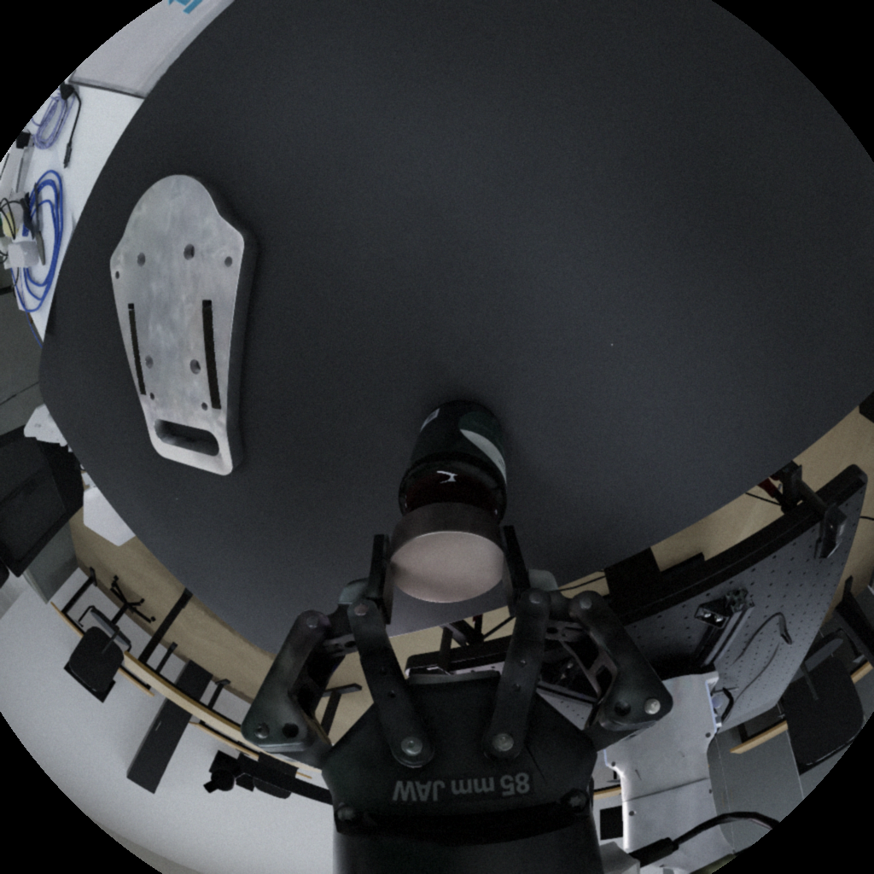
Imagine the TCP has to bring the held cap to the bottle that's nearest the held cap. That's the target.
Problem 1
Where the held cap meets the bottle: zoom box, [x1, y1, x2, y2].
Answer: [360, 470, 550, 660]
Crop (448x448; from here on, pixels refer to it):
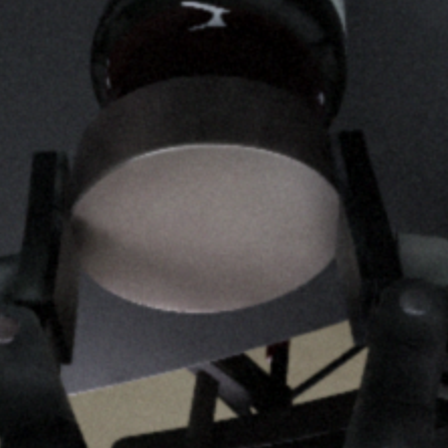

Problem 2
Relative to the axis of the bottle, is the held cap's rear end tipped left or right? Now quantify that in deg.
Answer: Right, 9.3 degrees

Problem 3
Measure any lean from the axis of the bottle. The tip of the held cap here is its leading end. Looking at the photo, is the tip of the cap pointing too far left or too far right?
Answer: It's pointing too far left.

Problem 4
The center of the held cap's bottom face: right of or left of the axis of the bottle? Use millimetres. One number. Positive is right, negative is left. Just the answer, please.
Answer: 0.4

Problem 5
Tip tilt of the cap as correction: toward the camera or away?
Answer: As correction, the tip should be tilted 2.8° away from the camera.

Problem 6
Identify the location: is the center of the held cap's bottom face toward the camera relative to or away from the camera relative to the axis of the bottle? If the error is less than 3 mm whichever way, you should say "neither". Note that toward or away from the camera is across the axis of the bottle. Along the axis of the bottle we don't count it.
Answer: Toward

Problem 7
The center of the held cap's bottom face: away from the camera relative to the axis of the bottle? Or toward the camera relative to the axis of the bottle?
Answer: Toward

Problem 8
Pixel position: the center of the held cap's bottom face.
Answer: [203, 171]

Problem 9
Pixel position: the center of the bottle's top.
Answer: [204, 155]

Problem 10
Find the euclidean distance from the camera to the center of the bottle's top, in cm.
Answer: 18.6 cm

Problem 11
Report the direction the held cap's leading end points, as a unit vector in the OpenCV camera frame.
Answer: [-0.02, -0.52, 0.85]

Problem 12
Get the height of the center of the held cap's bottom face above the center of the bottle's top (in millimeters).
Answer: 8.7 mm

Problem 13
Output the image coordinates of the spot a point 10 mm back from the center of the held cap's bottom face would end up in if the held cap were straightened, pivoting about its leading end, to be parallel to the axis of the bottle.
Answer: [198, 205]

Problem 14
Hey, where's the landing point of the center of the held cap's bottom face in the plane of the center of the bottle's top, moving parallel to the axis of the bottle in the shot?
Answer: [208, 143]
